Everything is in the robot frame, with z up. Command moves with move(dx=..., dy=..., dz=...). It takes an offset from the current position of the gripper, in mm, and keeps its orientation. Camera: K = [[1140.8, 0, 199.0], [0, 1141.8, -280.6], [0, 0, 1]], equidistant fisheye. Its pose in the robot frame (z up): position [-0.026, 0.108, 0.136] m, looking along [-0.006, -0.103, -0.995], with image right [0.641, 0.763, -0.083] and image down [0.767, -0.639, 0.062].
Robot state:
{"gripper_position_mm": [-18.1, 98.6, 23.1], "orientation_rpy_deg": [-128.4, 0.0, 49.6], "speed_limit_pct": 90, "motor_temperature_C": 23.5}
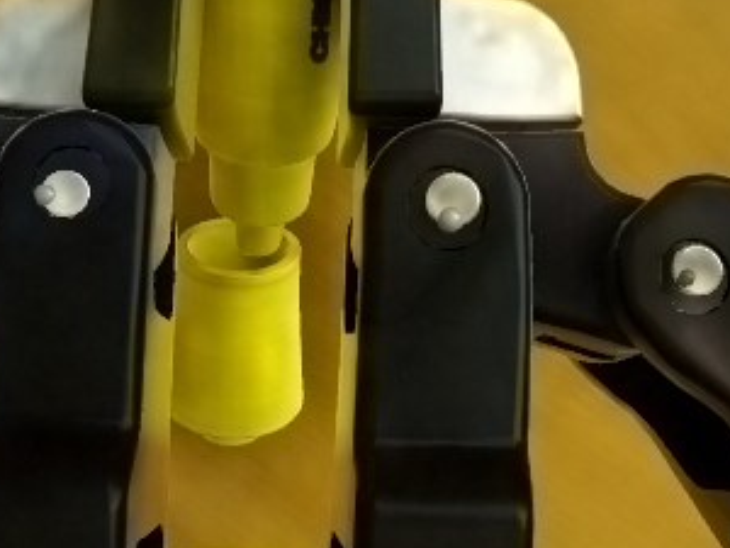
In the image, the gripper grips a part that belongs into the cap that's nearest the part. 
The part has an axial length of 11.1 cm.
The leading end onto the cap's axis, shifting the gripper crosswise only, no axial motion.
move(dx=-1.6, dy=-1.8, dz=-5.2)
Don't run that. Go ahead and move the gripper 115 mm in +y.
move(dx=0.0, dy=115.0, dz=0.0)
